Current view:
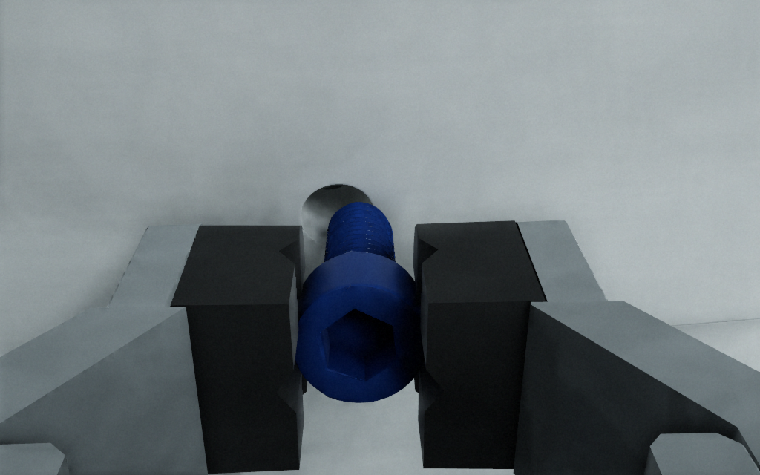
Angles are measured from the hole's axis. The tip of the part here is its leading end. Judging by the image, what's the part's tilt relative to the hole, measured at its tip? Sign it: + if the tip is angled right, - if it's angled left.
4.3°
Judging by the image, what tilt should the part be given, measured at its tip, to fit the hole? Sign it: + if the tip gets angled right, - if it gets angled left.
-4.3°
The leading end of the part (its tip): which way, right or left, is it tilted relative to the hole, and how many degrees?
Right, 4.3°
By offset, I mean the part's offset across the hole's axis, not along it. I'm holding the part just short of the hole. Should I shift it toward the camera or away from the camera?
I should shift it toward the camera.
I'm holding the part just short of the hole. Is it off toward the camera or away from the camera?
It's off away from the camera.
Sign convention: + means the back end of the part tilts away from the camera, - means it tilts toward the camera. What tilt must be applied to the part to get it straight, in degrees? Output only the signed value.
+13.2
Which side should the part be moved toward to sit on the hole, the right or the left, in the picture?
left
